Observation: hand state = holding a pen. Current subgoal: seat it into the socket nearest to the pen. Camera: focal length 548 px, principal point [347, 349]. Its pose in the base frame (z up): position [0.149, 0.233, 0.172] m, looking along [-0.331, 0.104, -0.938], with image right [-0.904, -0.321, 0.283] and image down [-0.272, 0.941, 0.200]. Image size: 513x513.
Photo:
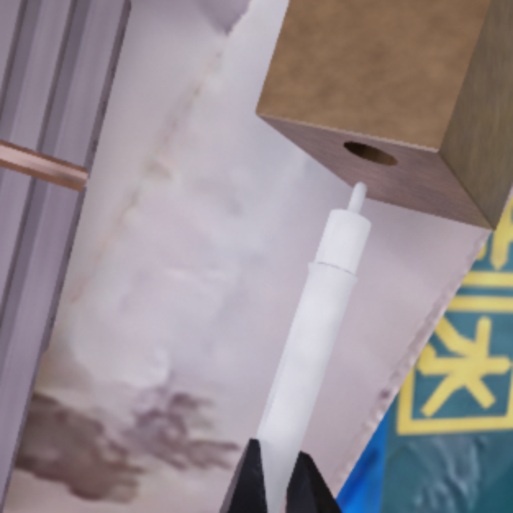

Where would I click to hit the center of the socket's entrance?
[370, 153]

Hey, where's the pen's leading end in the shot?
[362, 182]

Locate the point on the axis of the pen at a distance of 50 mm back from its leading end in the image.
[293, 396]

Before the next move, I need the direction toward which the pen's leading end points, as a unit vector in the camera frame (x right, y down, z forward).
[0.31, -0.95, 0.05]

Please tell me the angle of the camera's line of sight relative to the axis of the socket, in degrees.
77 degrees

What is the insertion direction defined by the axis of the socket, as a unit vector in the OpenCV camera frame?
[0.32, -0.94, -0.10]

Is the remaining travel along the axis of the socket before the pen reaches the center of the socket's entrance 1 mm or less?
no

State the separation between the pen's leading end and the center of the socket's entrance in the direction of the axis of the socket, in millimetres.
5 mm

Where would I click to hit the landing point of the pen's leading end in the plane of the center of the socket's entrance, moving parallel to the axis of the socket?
[370, 159]

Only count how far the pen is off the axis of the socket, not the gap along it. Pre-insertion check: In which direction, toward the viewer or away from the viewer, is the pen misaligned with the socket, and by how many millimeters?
Away from the viewer, 5 mm

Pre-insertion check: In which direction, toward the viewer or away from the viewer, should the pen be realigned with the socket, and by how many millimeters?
Toward the viewer, 5 mm

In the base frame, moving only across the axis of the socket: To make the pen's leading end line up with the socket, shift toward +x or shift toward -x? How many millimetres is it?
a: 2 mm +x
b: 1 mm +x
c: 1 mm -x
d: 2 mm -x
a

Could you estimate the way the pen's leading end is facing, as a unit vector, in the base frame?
[-0.04, -0.99, -0.15]

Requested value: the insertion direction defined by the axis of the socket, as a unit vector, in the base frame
[0.00, -1.00, 0.00]

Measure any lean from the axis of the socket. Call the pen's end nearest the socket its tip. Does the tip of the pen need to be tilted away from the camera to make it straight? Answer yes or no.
no

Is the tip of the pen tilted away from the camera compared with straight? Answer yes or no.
yes
